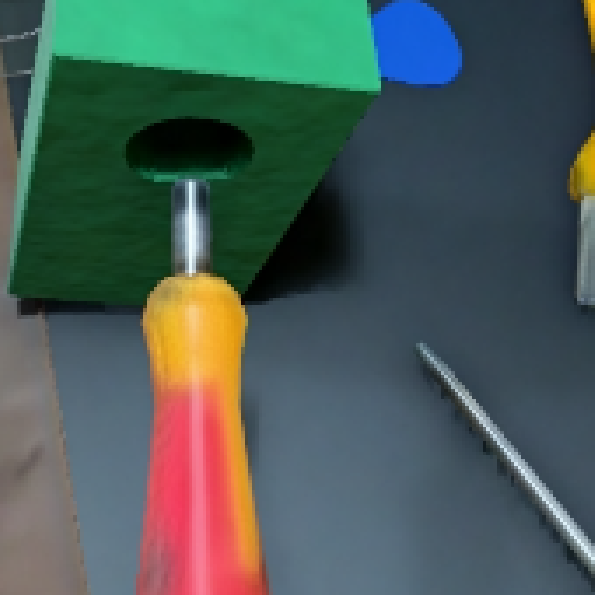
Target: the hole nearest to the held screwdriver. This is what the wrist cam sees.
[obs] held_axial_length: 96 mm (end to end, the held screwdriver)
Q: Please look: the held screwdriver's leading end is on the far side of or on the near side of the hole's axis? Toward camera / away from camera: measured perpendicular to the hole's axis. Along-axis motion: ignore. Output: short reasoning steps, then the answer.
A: Leading end at (190, 182), hole at (189, 153)
Gap along the axis ≈ 6.9 mm
Pushed straight in, it lands at (189, 146)
Its miss has a component of 6.6 px to the near side
Scale that way ≈ 3.05 px/mm
Offset = 6.6 / 3.05 = 2.2 mm
Answer: near side
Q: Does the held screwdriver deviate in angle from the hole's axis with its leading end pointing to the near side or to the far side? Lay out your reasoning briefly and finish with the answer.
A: If it were straight, the held screwdriver would be seen about 60° from end-on
It's seen about 73° from end-on
Its back end leans 73 - 60 = 13° to the far side, so its leading end points to the near side
Answer: near side
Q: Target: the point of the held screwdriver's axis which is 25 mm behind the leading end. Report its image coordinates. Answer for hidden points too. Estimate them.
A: (194, 336)
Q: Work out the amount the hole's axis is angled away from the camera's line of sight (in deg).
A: 59°
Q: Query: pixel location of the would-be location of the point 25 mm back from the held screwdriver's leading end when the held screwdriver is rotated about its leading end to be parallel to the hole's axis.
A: (194, 326)
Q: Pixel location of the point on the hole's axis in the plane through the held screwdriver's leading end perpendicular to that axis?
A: (190, 188)
